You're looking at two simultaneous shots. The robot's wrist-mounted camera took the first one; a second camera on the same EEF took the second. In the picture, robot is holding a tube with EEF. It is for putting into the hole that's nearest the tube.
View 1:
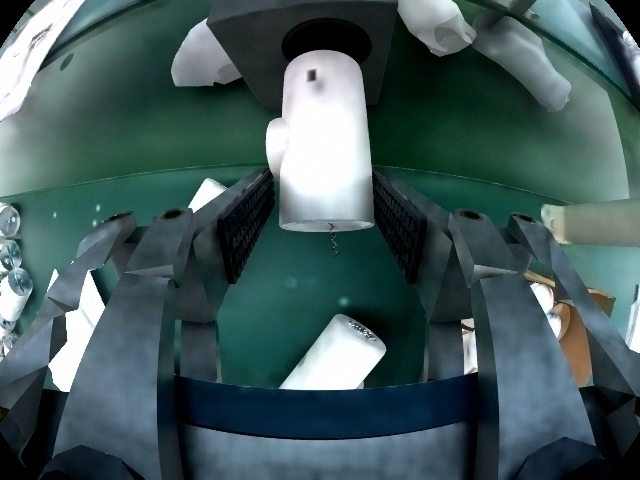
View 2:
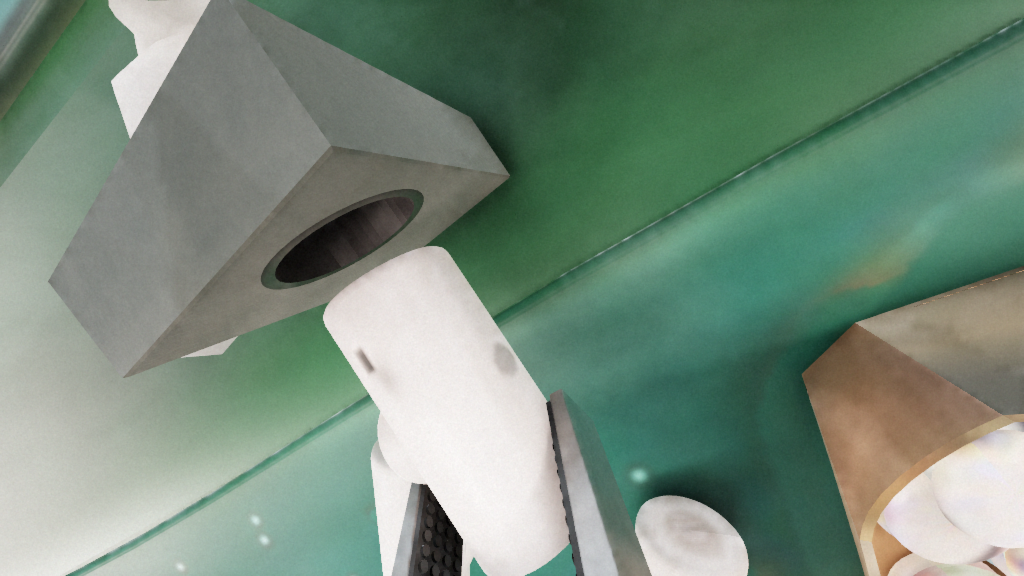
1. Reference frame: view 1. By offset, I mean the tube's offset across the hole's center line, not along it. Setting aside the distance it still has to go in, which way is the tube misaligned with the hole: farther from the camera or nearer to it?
Farther
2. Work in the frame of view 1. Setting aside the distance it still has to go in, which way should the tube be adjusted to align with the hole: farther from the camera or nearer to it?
Nearer
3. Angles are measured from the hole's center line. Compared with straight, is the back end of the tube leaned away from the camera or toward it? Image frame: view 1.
Toward the camera
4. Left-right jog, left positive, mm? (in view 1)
-2.4 mm
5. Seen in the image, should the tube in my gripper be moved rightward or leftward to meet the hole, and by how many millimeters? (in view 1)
Rightward, 2.4 mm
